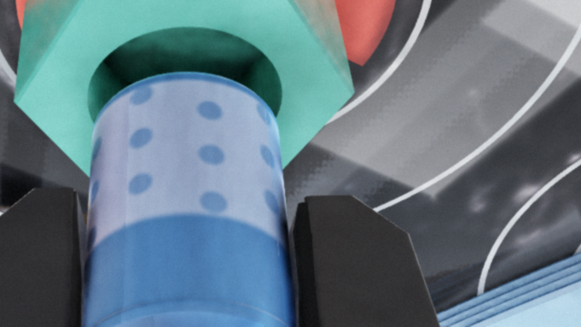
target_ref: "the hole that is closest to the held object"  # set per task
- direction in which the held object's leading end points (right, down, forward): [0.00, -0.73, 0.68]
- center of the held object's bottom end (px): (185, 131)
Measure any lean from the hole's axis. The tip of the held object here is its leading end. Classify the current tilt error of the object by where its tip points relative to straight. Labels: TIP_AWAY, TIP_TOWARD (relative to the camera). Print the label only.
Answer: TIP_TOWARD
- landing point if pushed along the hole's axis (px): (183, 101)
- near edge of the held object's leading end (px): (181, 67)
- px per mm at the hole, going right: 8.3
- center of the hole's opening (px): (184, 100)
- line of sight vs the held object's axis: 50°
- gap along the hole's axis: 5.0 mm
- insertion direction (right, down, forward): [-0.03, -0.69, 0.72]
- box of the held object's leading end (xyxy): [93, 68, 277, 187]
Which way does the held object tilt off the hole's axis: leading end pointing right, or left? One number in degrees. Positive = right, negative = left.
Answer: 1
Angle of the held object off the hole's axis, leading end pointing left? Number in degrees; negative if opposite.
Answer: -1
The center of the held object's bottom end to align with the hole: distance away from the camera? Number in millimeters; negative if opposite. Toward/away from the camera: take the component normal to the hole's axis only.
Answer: -0.1
